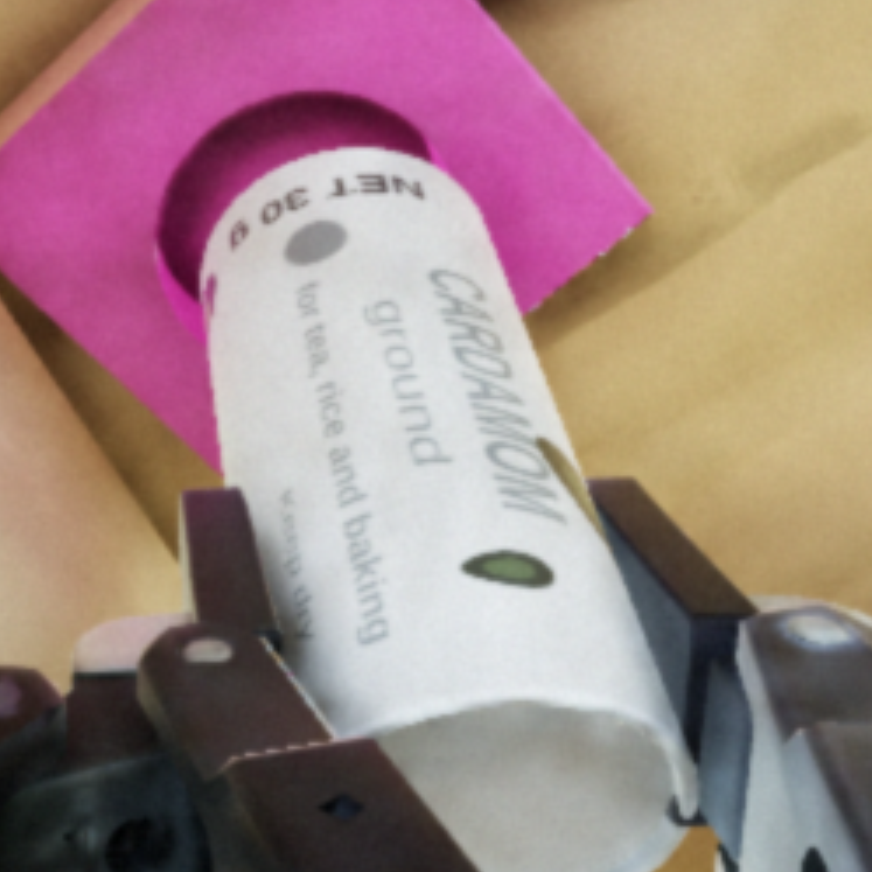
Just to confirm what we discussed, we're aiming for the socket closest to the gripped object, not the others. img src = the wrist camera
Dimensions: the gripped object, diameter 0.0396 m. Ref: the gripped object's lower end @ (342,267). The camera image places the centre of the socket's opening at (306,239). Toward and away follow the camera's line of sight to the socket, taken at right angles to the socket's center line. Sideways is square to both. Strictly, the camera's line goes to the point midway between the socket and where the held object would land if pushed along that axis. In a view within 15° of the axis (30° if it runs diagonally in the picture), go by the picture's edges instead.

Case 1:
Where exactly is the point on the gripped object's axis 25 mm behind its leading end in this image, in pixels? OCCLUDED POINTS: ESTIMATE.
(371,383)
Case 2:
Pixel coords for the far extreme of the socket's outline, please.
(356,365)
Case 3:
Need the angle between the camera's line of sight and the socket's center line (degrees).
22
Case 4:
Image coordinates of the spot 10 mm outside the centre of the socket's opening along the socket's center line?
(315,264)
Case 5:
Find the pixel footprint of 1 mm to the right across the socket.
6.9
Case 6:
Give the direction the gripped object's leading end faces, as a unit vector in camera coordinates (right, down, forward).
[-0.03, -0.64, 0.76]
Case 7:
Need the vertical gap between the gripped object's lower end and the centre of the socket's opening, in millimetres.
13.0
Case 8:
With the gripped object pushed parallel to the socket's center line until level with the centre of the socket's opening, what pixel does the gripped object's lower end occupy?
(328,234)
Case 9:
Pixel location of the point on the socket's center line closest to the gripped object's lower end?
(318,272)
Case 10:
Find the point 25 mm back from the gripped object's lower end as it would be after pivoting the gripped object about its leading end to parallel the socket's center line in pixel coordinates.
(373,341)
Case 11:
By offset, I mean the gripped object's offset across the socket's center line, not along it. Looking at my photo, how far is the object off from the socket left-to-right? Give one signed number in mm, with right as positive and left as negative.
+3.2 mm
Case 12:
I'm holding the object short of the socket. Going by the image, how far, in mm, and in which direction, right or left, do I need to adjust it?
3.2 mm, left
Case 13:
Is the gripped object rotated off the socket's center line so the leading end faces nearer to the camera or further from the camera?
Nearer
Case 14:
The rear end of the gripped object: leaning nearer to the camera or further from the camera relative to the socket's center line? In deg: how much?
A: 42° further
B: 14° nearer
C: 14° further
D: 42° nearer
C
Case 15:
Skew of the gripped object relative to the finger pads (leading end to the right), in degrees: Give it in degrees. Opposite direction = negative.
-1
